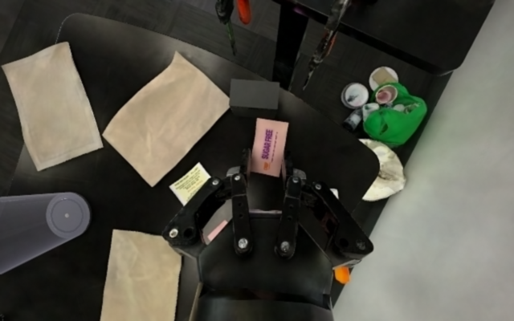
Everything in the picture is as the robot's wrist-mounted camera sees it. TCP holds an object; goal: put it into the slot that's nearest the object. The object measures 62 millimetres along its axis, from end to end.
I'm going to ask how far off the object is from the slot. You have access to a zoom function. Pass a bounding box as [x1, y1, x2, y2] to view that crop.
[210, 80, 330, 200]
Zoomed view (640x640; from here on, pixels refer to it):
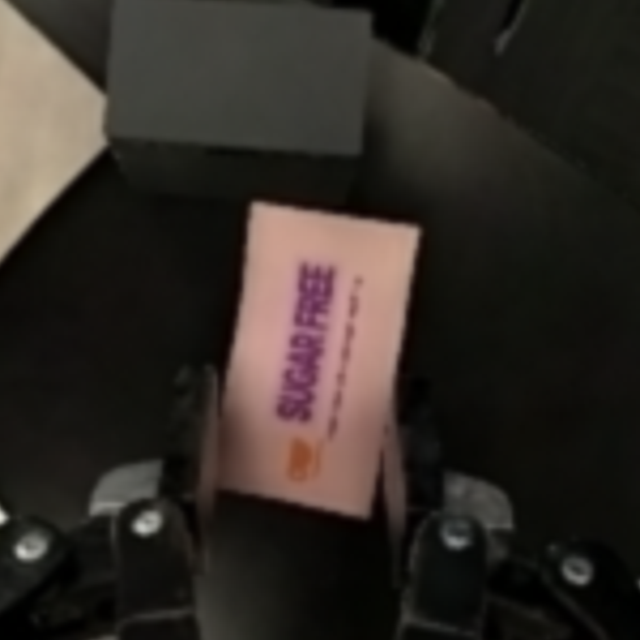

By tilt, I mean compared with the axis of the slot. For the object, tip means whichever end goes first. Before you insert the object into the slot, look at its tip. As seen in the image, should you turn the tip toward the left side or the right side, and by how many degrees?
The left side, 4.1 degrees

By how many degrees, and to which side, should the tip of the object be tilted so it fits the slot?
4.1° to the left

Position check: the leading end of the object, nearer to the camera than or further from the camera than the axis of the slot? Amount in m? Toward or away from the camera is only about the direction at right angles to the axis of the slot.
Unclear from this view: somewhere between 0.0190 m nearer and 0.0060 m nearer. I'd look again from closer, or from another side.

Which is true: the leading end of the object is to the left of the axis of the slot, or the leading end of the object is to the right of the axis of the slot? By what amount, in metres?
0.0237 m right

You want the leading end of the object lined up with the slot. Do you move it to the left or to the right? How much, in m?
0.0237 m left
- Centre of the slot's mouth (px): [230, 152]
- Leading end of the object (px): [335, 214]
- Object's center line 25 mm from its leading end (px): [316, 332]
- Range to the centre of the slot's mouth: 20.8 cm
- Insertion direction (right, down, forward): [0.09, -1.00, 0.00]
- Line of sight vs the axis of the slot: 73.1°
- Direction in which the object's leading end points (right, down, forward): [0.16, -0.99, -0.02]
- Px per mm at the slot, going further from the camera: 1.4
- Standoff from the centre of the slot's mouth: 0.0136 m
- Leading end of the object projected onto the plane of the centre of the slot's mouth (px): [341, 149]
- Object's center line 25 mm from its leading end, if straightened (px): [325, 333]
